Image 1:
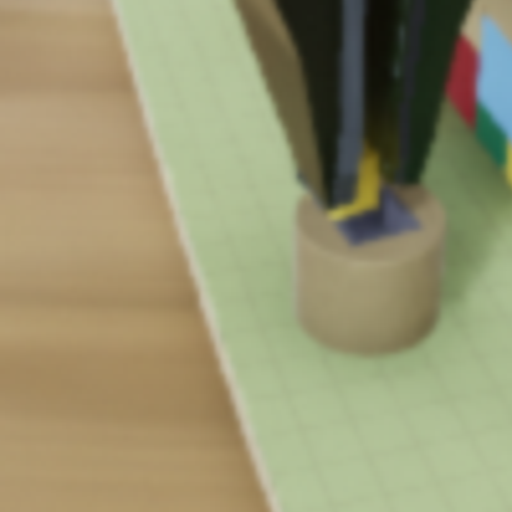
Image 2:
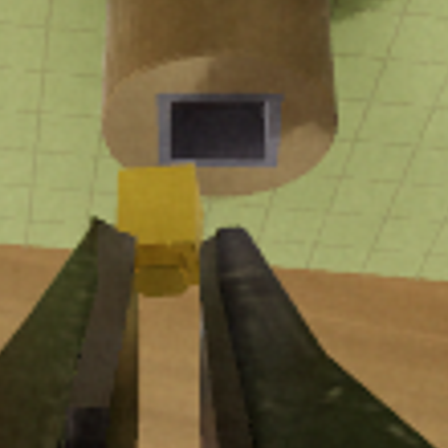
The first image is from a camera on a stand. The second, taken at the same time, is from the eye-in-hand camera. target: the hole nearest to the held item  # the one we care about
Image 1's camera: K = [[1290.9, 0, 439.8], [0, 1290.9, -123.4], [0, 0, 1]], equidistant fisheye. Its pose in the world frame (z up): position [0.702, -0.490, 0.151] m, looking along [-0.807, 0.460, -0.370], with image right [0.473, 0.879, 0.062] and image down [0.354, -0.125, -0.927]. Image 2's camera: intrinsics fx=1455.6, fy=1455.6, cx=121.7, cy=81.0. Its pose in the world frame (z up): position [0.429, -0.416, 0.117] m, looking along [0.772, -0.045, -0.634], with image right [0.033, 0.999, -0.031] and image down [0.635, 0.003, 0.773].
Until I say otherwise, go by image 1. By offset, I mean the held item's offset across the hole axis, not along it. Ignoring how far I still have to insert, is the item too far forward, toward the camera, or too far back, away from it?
It's too far forward.
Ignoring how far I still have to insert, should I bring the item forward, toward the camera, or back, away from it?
I should bring it back.
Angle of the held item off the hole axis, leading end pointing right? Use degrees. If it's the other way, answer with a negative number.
0
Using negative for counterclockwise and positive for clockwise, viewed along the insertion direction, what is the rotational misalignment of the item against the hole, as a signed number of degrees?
-7°
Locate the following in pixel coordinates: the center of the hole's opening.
[370, 215]
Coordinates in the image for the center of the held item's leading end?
[343, 200]
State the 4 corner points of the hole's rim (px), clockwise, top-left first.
[328, 204], [385, 191], [413, 225], [355, 240]
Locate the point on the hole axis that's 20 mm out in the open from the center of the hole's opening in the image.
[375, 112]
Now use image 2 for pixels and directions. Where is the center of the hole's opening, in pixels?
[218, 131]
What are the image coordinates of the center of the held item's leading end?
[160, 189]
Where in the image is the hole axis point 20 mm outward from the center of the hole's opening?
[221, 295]
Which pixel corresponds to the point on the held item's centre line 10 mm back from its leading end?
[160, 270]
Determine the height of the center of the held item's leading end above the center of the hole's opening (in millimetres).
6.1 mm
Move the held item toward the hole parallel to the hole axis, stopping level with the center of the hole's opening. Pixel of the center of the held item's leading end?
[161, 142]
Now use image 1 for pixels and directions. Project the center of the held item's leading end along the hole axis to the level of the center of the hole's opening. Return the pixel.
[342, 230]
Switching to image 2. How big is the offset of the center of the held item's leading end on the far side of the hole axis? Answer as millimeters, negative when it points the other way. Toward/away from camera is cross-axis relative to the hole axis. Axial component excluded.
2.0
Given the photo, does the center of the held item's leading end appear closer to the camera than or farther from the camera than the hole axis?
Farther
